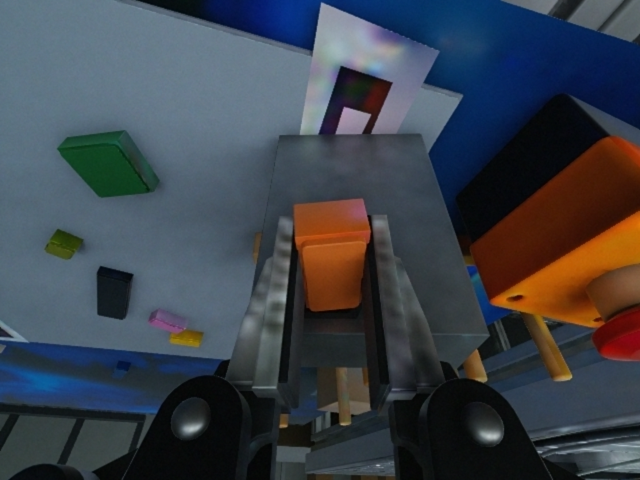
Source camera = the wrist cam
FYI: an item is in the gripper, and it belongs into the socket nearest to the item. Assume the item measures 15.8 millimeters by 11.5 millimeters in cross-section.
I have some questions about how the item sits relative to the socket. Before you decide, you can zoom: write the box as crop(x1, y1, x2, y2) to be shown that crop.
crop(210, 210, 410, 410)
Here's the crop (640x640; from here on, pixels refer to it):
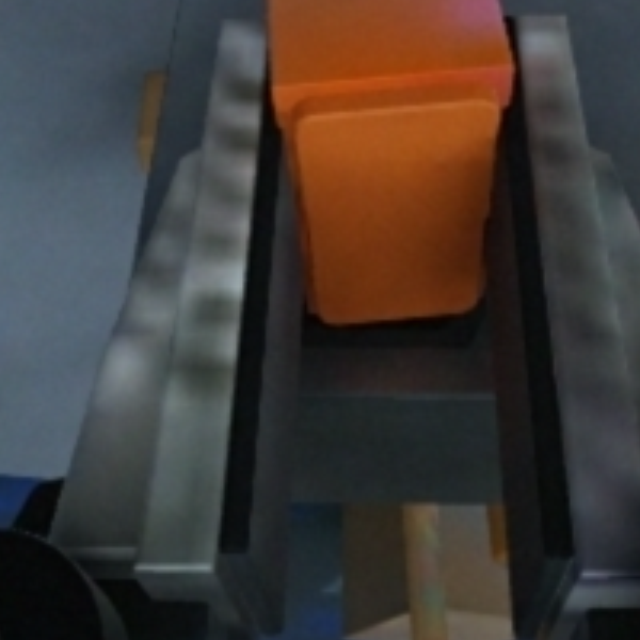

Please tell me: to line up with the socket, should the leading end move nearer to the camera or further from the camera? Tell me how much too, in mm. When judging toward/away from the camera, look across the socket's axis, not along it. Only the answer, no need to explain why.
further, 4.3 mm

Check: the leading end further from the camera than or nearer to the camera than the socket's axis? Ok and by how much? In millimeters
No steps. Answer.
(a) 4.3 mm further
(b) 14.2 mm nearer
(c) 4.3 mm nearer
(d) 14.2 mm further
c

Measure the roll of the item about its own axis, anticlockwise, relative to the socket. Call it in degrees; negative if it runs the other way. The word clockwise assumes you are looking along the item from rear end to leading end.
+5.9

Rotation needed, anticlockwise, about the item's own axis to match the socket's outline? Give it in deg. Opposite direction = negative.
-5.9

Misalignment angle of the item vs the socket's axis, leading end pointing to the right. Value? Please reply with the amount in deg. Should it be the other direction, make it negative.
+1.0

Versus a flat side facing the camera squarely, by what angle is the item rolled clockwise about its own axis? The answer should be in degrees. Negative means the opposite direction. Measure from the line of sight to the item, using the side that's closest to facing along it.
-5.3

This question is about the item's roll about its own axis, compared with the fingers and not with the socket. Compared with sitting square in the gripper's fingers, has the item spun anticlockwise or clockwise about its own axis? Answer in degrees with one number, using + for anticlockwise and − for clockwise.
+6.1

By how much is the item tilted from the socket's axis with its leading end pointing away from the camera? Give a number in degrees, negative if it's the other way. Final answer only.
+0.7
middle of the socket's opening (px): (351, 250)
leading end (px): (391, 267)
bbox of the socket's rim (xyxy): [236, 179, 464, 329]
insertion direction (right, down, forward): [0.02, 0.63, 0.77]
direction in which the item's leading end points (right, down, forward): [0.04, 0.63, 0.78]
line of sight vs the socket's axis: 30.6°
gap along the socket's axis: 4.1 mm
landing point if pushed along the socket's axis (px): (391, 289)
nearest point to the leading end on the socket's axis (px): (350, 228)
